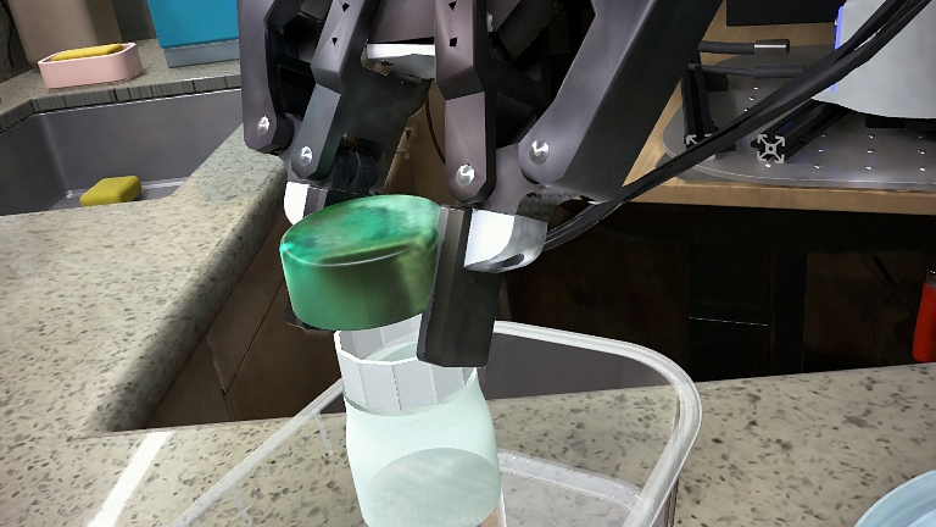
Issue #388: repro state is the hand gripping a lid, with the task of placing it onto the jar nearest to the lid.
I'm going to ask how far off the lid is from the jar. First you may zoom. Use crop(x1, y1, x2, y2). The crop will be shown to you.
crop(190, 160, 530, 500)
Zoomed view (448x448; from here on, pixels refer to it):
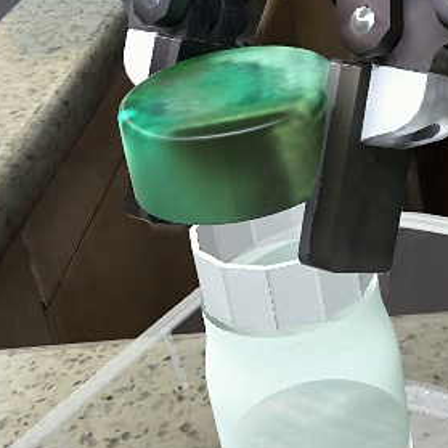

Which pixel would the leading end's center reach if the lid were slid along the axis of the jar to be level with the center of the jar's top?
(257, 243)

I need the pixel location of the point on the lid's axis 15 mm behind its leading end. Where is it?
(229, 98)

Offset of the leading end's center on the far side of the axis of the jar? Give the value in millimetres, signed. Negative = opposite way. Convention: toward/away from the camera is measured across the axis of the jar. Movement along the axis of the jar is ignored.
-7

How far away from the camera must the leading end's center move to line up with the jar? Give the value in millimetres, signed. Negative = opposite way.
7

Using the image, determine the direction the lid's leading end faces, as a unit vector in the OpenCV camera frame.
[0.13, 0.90, 0.42]

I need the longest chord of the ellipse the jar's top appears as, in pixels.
177 px

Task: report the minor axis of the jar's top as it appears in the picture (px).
85 px

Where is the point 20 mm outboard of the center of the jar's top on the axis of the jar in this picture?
(260, 132)

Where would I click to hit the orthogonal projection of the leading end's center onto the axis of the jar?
(264, 150)

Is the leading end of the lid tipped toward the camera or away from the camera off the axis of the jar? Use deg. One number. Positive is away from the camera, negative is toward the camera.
0

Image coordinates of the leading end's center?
(243, 170)

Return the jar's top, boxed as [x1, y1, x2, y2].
[189, 180, 364, 269]

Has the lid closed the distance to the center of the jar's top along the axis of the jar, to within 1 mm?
No

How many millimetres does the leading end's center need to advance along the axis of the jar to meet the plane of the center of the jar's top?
16 mm

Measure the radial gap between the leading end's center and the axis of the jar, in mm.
8 mm

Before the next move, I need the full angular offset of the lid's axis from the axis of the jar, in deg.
0°
